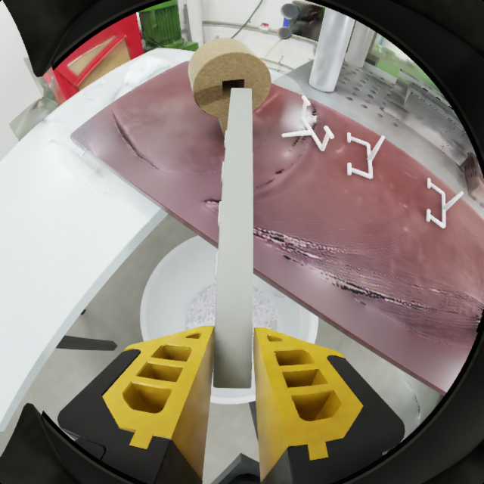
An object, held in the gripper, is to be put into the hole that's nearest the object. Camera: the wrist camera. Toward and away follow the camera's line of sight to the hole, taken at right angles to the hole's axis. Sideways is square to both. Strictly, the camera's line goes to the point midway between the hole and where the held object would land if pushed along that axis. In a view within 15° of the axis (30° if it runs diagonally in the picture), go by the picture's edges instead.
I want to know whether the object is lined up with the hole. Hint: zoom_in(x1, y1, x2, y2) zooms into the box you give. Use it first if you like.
zoom_in(180, 60, 280, 160)
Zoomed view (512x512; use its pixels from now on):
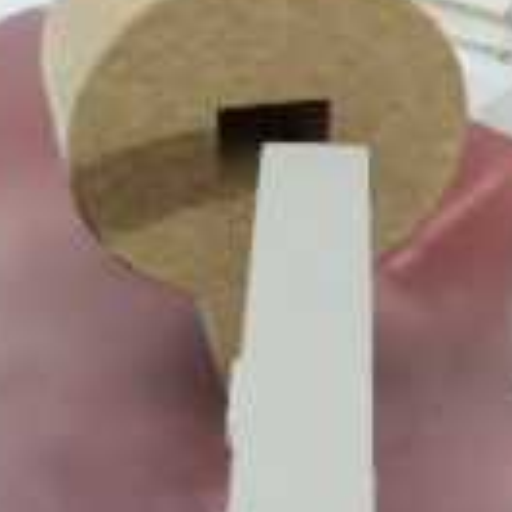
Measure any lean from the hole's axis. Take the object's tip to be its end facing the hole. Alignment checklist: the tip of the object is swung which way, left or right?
right
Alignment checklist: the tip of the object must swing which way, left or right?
left
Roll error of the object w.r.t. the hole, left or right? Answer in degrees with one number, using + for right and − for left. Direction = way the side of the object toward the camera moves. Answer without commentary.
0
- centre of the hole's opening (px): [273, 142]
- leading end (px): [314, 175]
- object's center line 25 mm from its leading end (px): [310, 271]
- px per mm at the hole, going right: 6.5
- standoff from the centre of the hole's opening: 13.0 mm
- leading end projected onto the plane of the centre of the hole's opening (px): [292, 137]
